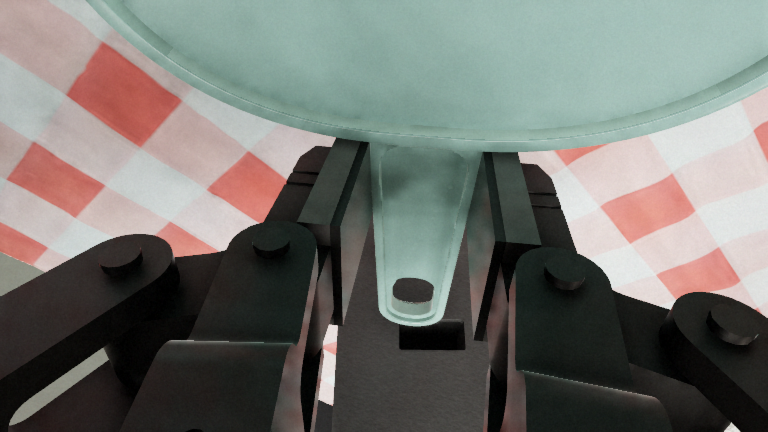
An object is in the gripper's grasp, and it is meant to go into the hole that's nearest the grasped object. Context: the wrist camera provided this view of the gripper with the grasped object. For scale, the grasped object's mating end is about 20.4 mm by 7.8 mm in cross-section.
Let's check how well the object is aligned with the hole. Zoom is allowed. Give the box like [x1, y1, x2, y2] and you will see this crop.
[330, 160, 570, 400]
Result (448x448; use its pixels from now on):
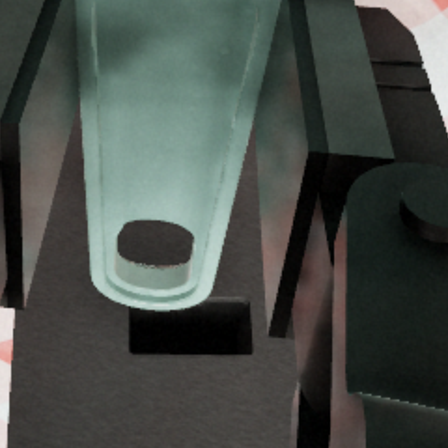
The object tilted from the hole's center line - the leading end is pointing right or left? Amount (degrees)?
1° left
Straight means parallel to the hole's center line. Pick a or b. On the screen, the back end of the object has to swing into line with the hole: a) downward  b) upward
a
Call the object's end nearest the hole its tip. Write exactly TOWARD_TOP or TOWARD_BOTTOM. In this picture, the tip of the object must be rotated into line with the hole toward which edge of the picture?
TOWARD_TOP
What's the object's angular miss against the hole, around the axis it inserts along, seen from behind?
6 degrees clockwise
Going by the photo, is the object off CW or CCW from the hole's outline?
It's off 6° CW.
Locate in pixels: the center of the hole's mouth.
[190, 325]
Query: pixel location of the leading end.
[150, 290]
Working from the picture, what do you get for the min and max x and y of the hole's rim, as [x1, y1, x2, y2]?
[129, 295, 253, 355]
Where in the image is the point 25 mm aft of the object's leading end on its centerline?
[157, 212]
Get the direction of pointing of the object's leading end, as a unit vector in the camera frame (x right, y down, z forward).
[0.00, 0.63, 0.77]
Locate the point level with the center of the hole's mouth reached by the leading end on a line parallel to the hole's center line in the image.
[146, 322]
